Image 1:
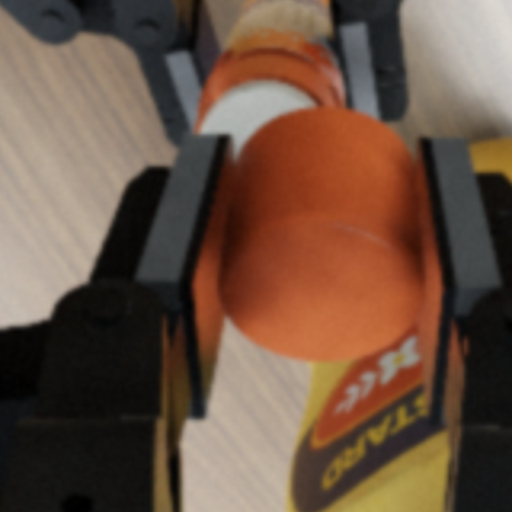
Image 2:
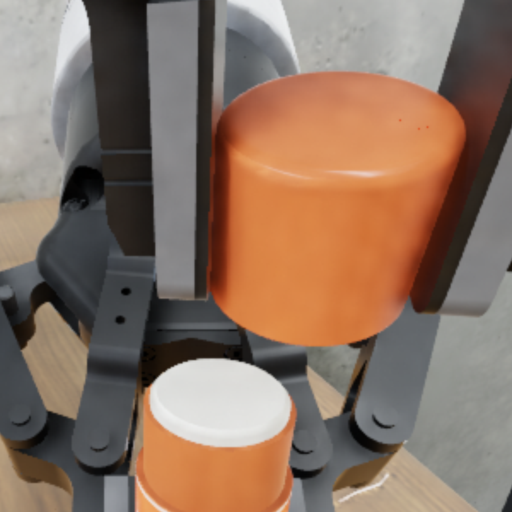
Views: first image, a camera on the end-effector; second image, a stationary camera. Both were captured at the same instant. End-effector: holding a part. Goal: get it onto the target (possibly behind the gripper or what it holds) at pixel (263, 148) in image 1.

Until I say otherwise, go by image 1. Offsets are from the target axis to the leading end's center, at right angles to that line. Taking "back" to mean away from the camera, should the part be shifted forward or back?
back

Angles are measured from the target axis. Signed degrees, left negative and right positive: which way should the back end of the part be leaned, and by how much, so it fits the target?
-3°

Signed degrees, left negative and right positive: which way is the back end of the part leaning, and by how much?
+3°

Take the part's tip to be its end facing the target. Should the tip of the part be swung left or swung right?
It should be swung right.

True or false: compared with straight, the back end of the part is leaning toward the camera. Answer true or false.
false

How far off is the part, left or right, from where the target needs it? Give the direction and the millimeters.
10.5 mm right

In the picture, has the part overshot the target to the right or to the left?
It has overshot to the right.

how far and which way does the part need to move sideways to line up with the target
10.5 mm left
